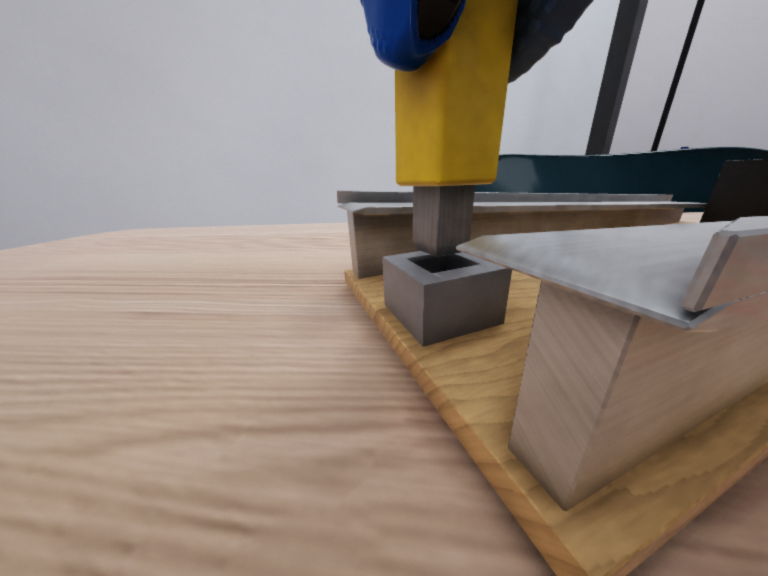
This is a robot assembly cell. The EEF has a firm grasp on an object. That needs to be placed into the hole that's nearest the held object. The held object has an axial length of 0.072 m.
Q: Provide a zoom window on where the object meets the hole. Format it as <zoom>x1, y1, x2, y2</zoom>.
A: <zoom>320, 40, 570, 290</zoom>
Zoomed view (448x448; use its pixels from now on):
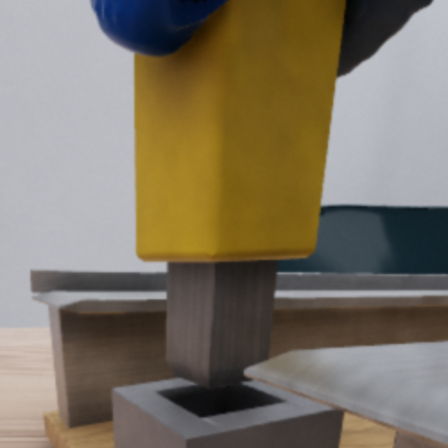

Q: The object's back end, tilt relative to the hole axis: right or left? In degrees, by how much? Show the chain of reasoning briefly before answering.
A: Bottom at (214, 378)
30 mm back along its center line: (225, 172)
If it were straight, that would be at (222, 172)
The difference has a component of 3.3 px right
At about 7.23 px/mm, that's 3.3 / 7.23 = 0.5 mm
Its back end leans asin(0.5 / 30) = 1° that way, so its bottom points left
So: 1 degree right

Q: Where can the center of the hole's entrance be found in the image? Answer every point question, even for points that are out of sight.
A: (217, 396)

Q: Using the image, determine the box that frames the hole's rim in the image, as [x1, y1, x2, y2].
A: [157, 380, 283, 416]

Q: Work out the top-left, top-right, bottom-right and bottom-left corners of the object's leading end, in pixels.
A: (169, 376), (219, 368), (262, 380), (209, 390)

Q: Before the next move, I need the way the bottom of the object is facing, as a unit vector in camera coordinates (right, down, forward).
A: [0.03, 0.93, 0.38]

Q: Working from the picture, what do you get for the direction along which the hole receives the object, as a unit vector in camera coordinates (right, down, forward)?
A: [0.05, 0.92, 0.39]

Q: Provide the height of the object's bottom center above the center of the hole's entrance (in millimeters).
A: 3.1

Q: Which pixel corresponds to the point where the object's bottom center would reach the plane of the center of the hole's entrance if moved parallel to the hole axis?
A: (214, 396)

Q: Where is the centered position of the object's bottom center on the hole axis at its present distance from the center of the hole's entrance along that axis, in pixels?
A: (218, 378)
